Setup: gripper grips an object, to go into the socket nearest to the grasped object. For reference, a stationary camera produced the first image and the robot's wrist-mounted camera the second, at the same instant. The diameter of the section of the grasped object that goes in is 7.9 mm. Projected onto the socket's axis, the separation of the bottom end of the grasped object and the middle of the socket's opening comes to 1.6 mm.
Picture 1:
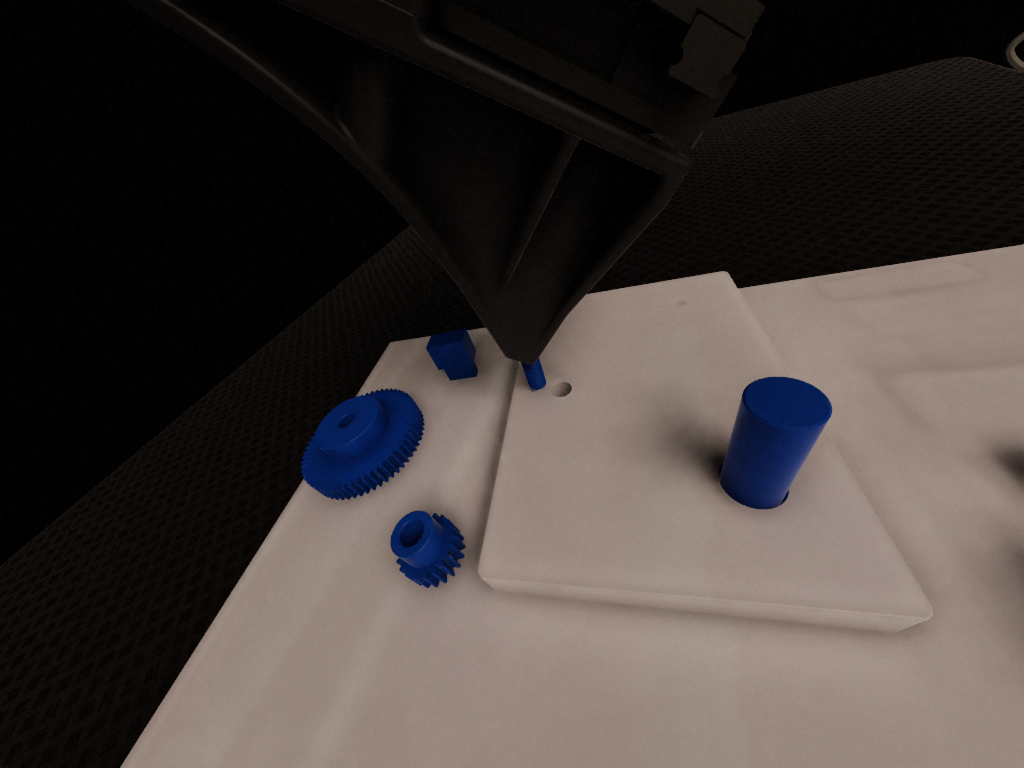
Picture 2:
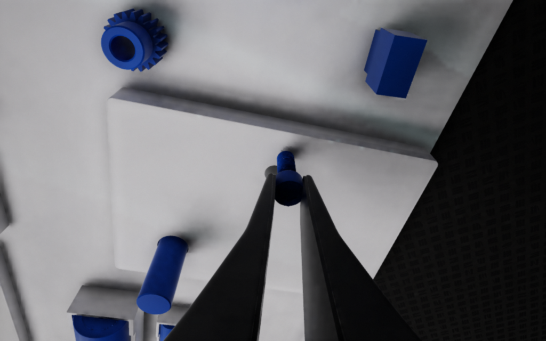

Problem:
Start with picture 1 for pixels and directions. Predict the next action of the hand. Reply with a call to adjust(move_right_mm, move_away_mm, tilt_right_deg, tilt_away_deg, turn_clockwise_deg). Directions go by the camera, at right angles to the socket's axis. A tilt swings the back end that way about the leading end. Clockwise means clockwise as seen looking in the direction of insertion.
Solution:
adjust(9.4, -5.6, 0, 0, 0)
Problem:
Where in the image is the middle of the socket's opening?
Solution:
(561, 389)
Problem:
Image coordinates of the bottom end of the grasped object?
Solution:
(537, 384)
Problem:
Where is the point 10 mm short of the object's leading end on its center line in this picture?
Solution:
(532, 367)
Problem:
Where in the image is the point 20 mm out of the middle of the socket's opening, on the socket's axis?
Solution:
(552, 354)
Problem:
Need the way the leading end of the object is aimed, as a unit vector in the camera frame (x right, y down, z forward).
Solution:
[0.27, 0.69, 0.67]
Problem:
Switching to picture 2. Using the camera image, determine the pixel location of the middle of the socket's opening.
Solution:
(274, 173)
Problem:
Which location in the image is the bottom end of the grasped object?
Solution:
(285, 157)
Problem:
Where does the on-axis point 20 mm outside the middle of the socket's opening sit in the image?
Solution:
(275, 199)
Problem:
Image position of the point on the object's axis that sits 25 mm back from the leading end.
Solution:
(288, 189)
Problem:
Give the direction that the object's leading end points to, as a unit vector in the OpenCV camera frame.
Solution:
[-0.02, -0.54, 0.84]
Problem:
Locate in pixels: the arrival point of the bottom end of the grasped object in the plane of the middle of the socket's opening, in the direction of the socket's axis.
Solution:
(285, 155)
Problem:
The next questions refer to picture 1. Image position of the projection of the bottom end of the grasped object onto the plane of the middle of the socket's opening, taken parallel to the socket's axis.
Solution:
(538, 386)
